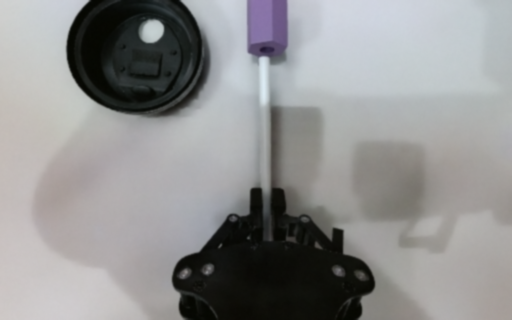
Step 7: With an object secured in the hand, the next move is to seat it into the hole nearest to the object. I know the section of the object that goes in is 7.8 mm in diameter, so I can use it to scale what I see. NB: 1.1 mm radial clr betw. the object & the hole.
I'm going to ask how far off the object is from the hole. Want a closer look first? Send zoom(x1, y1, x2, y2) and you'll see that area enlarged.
zoom(200, 10, 300, 110)
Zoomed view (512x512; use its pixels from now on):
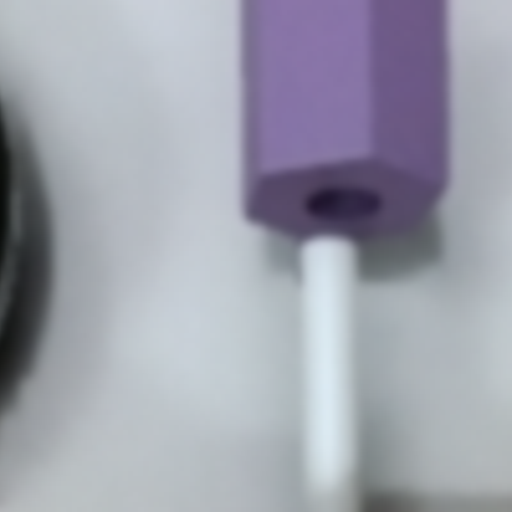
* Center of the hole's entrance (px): [343, 204]
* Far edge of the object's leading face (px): [328, 258]
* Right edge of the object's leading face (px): [356, 247]
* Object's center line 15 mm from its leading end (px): [328, 361]
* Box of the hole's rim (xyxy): [304, 187, 381, 220]
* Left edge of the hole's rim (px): [304, 205]
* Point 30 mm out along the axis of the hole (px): [345, 437]
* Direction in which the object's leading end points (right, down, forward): [-0.01, -1.00, -0.04]
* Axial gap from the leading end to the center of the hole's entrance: 3 mm
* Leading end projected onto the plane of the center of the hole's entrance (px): [327, 225]
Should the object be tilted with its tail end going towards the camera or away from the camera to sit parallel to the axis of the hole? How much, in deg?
2° towards
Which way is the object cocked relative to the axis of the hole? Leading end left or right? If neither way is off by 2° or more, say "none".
none
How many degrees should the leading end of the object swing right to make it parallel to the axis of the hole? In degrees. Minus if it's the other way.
0
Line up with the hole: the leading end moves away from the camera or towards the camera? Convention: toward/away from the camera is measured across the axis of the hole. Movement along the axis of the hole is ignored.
Towards
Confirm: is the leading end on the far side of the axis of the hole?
Yes
